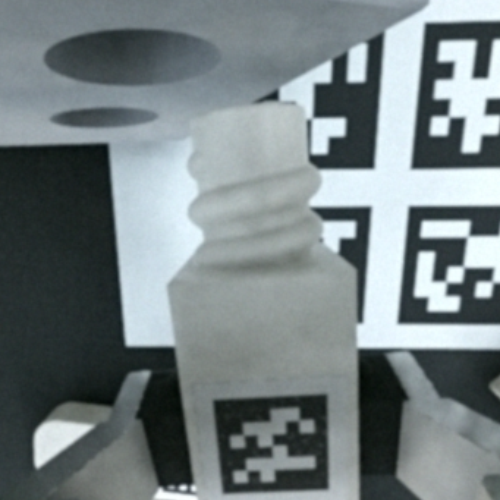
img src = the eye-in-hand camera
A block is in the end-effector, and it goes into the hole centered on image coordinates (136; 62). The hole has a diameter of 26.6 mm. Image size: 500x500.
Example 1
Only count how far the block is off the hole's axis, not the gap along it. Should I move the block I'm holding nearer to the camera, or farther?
I should move it nearer.

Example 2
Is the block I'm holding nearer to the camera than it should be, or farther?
It's farther than it should be.

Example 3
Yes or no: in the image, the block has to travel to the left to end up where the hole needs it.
Yes
